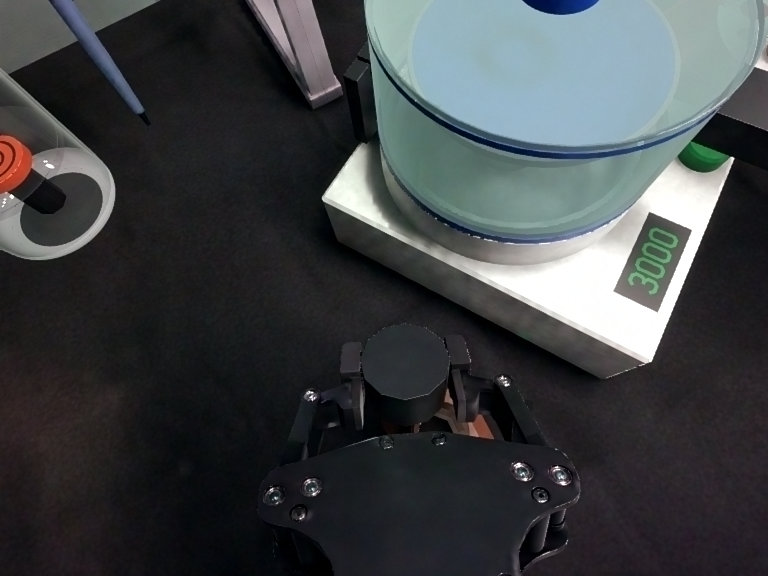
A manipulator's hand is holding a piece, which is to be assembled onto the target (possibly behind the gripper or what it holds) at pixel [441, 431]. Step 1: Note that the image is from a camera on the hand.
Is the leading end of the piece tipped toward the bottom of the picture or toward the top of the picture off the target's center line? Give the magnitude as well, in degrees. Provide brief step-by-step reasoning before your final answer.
Leading end at (405, 387)
20 mm back along its center line: (404, 361)
If it were straight, that would be at (404, 381)
The difference has a component of 19.9 px toward the top of the picture
At about 2.6 px/mm, that's 19.9 / 2.6 = 7.7 mm
Its back end leans asin(7.7 / 20) = 23° that way, so its leading end points toward the bottom of the picture
=> down, 23°
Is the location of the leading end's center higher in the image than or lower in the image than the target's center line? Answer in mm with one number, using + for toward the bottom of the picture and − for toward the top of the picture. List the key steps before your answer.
Leading end at (405, 387), target at (441, 431)
Gap along the axis ≈ 12.1 mm
Pushed straight on, it lands at (406, 391)
Its miss has a component of 40.1 px toward the top of the picture
Scale that way ≈ 2.34 px/mm
Offset = 40.1 / 2.34 = 17.1 mm
=> -17.1
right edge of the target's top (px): (470, 430)
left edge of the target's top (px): (412, 431)
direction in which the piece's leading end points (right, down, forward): [0.05, 0.67, 0.74]
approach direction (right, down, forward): [0.06, 0.34, 0.94]
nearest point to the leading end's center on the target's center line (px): (442, 429)
